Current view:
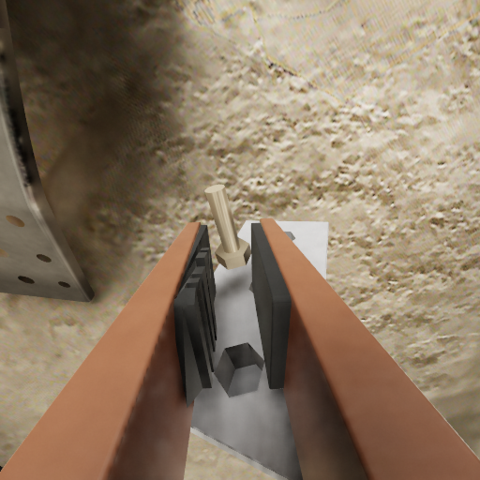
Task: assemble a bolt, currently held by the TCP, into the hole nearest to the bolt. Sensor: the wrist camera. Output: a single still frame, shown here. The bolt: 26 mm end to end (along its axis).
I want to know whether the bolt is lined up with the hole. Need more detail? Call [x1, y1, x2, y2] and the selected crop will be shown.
[160, 120, 360, 320]
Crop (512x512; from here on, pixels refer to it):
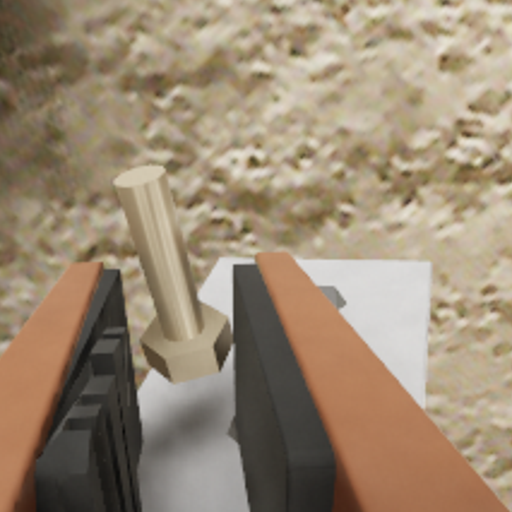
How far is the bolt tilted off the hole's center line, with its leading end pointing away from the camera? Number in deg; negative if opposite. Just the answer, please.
-1
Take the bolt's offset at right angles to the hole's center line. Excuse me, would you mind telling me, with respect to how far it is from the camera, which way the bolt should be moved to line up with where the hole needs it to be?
Nearer the camera
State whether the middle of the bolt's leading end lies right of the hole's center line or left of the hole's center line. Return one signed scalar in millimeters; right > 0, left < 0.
-9
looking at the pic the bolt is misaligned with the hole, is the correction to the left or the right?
to the right
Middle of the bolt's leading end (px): [191, 353]
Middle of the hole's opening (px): [273, 422]
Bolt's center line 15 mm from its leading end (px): [164, 260]
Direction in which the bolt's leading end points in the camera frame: [0.21, 0.80, 0.56]
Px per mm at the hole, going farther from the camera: 5.1
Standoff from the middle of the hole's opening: 16 mm
